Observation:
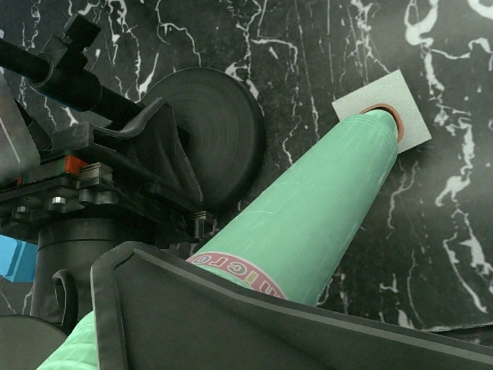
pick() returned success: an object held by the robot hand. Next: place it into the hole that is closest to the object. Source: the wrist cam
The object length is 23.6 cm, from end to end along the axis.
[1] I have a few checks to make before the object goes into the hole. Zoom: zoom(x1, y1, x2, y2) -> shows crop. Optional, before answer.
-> zoom(310, 50, 430, 170)
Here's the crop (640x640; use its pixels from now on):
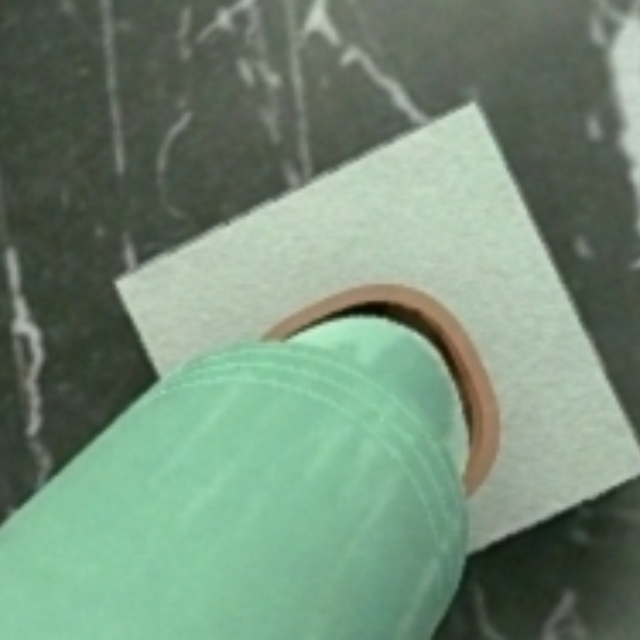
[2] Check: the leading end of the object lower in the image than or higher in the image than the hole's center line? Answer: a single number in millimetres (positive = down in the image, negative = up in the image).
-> -1.9
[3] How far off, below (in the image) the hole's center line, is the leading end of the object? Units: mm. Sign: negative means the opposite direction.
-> -1.9
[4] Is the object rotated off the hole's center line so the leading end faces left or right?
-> right
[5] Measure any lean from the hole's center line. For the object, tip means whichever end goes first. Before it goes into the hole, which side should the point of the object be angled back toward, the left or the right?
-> It should be angled back toward the left.
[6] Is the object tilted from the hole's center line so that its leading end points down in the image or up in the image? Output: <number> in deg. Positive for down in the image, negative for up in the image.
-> -15
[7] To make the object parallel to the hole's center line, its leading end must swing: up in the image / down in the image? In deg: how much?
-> 15 degrees down
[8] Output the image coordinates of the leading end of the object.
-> x=373, y=401
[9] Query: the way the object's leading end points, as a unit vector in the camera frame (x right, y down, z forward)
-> [0.44, -0.38, 0.81]
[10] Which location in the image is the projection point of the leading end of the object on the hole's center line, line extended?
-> x=371, y=421
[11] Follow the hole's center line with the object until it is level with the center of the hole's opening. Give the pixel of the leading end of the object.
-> x=367, y=397
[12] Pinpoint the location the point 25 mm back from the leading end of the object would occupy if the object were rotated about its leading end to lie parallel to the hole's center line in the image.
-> x=387, y=408
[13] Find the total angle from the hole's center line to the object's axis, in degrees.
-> 21
